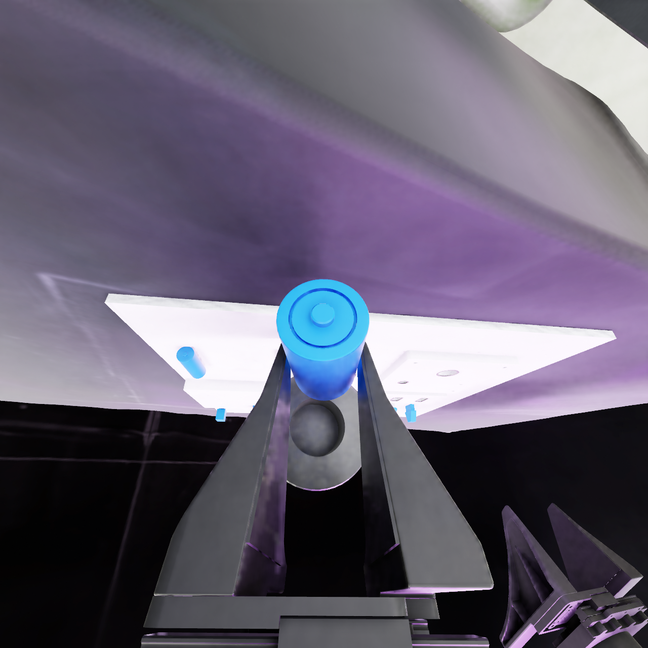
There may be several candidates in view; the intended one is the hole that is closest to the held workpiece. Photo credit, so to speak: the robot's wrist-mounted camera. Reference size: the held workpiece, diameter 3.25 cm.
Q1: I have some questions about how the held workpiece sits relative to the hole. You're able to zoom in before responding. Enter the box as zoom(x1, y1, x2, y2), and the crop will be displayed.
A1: zoom(210, 290, 440, 520)
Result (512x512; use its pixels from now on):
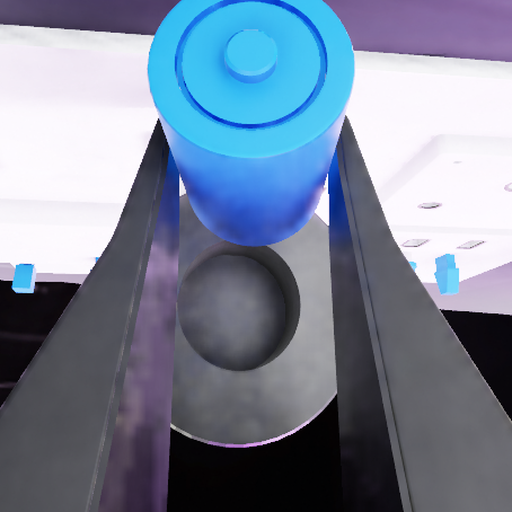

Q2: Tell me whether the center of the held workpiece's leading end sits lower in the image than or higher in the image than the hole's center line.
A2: Higher

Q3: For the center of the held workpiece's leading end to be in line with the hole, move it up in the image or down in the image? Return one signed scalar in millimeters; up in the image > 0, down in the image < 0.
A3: -23.1
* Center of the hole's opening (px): (239, 301)
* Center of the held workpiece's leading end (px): (254, 177)
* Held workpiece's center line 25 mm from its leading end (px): (253, 138)
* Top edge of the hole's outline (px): (240, 238)
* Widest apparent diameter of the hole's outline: 132 px
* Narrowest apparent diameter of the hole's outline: 123 px
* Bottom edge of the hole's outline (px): (239, 371)
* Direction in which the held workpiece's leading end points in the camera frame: [0.01, 0.47, 0.88]
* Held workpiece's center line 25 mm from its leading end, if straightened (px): (272, 138)
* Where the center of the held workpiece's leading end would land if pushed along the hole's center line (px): (236, 217)
